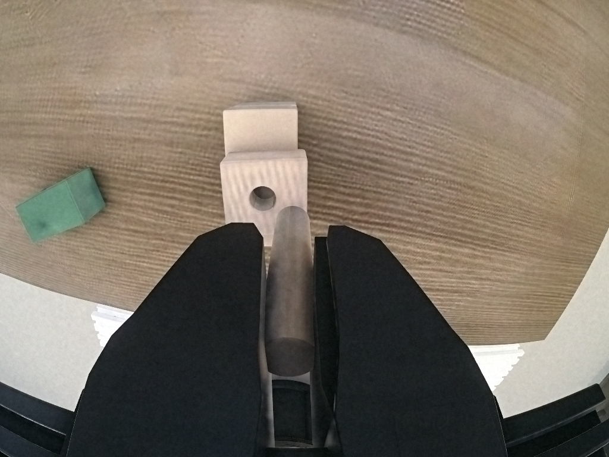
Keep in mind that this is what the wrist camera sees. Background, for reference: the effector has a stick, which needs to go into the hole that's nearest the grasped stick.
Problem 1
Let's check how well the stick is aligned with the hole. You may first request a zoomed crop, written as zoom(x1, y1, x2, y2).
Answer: zoom(220, 130, 380, 290)
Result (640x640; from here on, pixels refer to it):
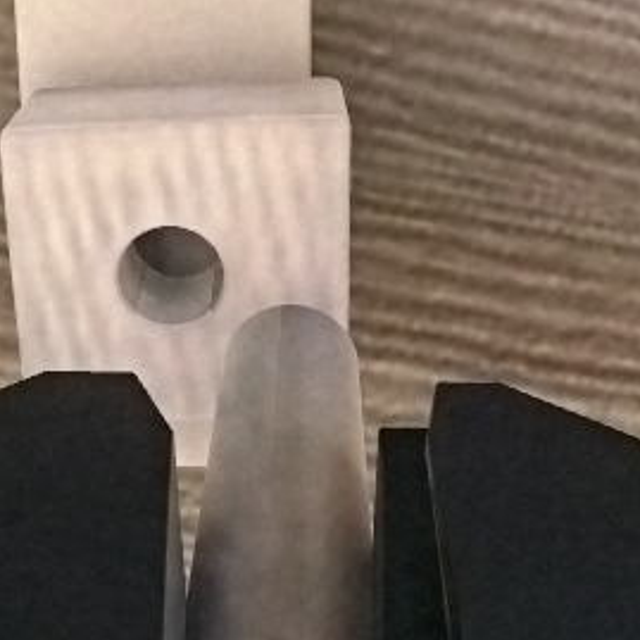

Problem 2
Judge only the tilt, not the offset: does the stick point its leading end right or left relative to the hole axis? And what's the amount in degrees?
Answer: Right, 1.6 degrees

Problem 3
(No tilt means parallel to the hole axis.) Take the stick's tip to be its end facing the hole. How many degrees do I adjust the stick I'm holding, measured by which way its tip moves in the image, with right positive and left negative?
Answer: -1.6°

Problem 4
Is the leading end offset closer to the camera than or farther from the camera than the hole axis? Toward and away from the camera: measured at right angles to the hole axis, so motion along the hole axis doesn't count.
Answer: Closer

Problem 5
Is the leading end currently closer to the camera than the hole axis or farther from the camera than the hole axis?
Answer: Closer

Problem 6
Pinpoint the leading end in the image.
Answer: (290, 364)

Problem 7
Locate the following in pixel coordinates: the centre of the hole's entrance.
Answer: (170, 279)

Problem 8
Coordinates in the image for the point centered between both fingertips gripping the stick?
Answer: (282, 547)

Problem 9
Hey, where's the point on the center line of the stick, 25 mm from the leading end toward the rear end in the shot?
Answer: (282, 570)

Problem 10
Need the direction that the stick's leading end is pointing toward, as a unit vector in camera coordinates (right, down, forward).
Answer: [-0.02, -0.44, 0.90]

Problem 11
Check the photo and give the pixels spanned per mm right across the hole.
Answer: 11.2

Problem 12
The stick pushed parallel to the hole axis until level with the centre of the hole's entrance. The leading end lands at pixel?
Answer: (288, 237)
